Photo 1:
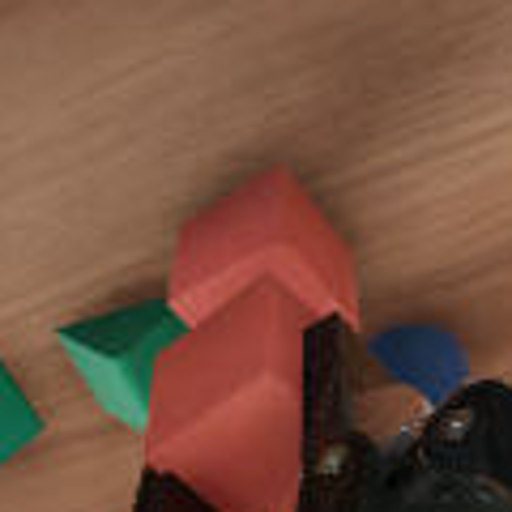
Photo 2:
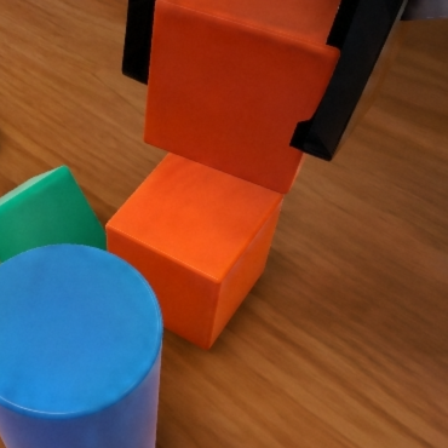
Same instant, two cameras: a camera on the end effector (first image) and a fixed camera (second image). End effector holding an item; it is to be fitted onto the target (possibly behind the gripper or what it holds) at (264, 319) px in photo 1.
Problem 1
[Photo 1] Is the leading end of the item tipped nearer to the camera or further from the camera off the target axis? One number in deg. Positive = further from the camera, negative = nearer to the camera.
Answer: 3

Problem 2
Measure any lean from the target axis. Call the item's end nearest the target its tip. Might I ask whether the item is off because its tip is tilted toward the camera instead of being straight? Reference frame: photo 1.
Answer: No

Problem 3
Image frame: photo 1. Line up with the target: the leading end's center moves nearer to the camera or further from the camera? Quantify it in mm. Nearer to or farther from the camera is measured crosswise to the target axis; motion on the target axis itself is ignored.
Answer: Further, 7.9 mm

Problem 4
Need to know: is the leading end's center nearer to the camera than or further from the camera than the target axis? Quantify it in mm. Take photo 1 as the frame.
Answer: Nearer, 7.9 mm

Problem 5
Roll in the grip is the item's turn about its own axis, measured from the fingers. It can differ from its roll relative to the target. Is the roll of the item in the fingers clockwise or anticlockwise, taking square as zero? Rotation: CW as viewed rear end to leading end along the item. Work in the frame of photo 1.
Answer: Anticlockwise

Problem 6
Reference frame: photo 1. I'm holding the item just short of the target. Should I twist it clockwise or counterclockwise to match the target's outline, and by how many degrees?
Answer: Clockwise, 6 degrees.

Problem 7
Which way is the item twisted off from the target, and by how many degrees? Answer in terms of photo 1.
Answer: Counterclockwise, 6°
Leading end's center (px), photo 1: [264, 360]
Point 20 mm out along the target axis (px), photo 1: [264, 383]
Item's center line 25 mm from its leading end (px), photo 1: [268, 449]
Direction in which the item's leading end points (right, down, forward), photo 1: [-0.05, -0.42, 0.91]
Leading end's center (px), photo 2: [241, 121]
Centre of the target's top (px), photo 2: [195, 208]
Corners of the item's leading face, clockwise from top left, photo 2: [204, 57], [338, 99], [286, 198], [141, 143]
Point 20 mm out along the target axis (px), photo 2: [202, 141]
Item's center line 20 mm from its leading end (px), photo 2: [265, 29]
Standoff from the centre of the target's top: 22.3 mm
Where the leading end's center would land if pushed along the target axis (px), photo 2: [227, 198]
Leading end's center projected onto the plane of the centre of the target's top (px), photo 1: [265, 288]
